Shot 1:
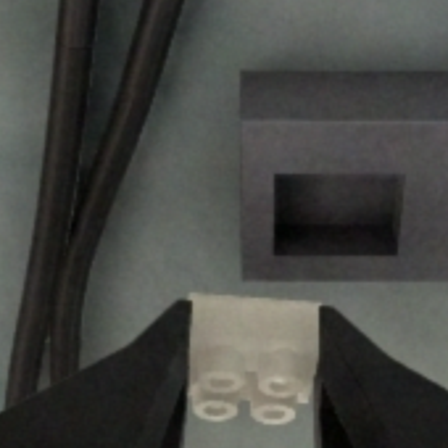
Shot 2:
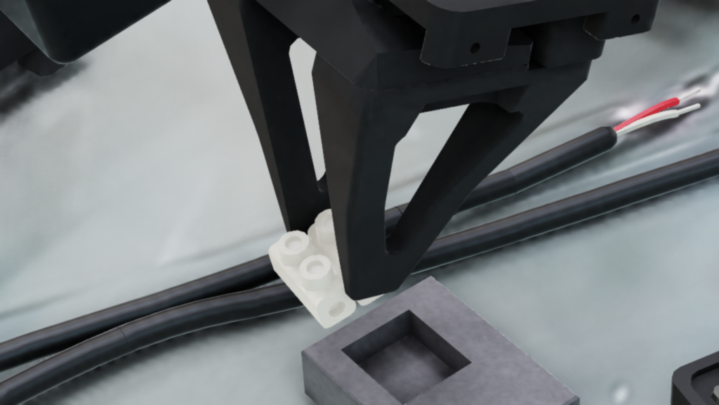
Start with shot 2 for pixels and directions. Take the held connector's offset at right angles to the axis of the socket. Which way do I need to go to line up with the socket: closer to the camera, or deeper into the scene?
Closer to the camera.

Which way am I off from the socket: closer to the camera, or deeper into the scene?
Deeper into the scene.

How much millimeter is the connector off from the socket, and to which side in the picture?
16.7 mm to the left

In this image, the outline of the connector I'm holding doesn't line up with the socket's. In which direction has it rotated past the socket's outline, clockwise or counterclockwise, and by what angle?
Clockwise, 7°.

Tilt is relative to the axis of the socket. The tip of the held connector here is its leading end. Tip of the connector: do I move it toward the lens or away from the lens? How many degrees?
Toward the lens, 6°

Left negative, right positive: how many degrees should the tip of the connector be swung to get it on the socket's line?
-9°

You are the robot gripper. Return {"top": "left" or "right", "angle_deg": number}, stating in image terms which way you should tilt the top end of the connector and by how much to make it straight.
{"top": "right", "angle_deg": 9}

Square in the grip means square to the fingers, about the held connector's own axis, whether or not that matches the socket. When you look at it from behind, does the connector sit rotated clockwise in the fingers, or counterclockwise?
clockwise

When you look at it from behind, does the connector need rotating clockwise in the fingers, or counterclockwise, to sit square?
counterclockwise
